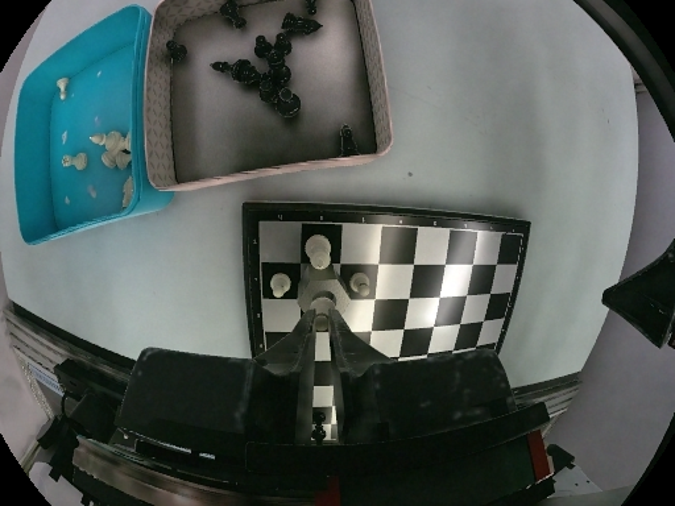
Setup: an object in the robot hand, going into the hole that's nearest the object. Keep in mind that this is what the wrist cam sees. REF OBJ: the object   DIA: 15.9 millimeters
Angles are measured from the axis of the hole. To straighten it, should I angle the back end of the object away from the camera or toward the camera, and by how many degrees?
Away from the camera, 5 degrees
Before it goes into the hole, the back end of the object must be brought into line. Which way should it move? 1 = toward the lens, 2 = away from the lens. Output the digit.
2
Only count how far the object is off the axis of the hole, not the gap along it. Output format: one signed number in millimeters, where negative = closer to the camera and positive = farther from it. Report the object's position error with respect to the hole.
-3.6
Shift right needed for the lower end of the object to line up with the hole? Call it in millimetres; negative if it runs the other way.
1.5
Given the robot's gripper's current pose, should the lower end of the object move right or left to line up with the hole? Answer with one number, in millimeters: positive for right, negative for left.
1.5
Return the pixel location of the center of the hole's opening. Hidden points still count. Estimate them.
[324, 302]
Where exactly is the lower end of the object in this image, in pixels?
[323, 309]
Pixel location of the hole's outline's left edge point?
[312, 303]
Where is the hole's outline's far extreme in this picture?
[326, 312]
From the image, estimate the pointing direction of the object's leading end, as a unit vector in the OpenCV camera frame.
[0.00, -0.17, 0.98]
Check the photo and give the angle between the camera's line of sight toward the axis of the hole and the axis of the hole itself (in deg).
25 degrees
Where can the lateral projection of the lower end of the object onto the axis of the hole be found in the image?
[326, 314]
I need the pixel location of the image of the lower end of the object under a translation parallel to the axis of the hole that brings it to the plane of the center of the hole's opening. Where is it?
[321, 297]
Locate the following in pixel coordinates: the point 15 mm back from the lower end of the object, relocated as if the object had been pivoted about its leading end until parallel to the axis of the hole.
[324, 321]
